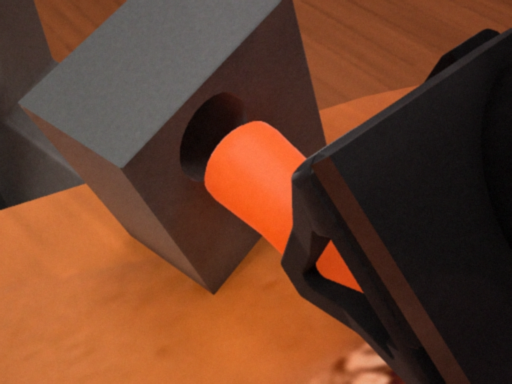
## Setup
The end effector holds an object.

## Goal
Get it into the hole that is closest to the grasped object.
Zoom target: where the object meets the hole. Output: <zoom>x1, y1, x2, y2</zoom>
<zoom>160, 50, 340, 230</zoom>
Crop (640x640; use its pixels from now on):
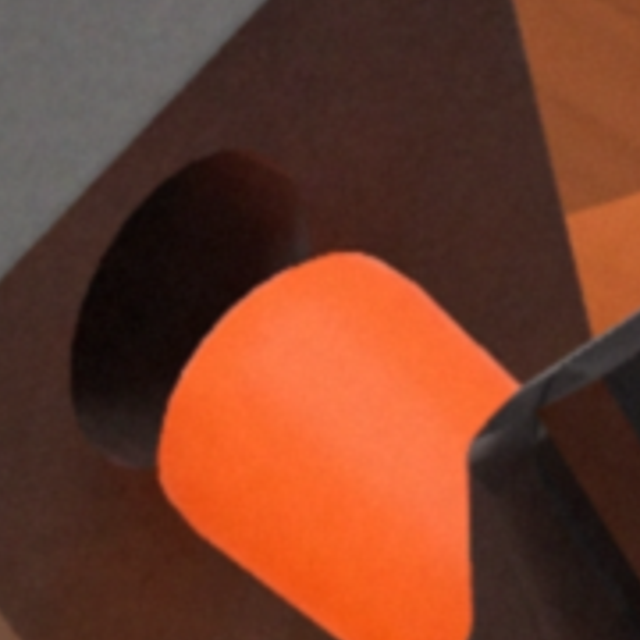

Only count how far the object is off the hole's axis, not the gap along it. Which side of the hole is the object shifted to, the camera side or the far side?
The far side, 10.2 mm.

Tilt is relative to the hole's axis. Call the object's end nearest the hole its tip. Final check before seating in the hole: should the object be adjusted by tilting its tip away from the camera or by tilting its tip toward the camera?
It should be adjusted by tilting its tip 4.3° away from the camera.

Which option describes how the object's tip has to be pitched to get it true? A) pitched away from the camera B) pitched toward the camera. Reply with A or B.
A

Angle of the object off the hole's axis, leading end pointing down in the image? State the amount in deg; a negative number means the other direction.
-11.0

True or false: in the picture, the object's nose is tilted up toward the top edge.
True

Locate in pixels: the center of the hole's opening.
(195,312)

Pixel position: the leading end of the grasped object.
(265,372)

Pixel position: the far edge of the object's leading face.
(327,403)

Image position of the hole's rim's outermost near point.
(99,260)

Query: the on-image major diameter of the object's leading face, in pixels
300

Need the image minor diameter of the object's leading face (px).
144

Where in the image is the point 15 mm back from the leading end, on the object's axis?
(363,457)

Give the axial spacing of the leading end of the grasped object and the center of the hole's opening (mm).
4.1

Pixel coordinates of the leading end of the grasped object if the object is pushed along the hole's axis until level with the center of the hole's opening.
(236,357)
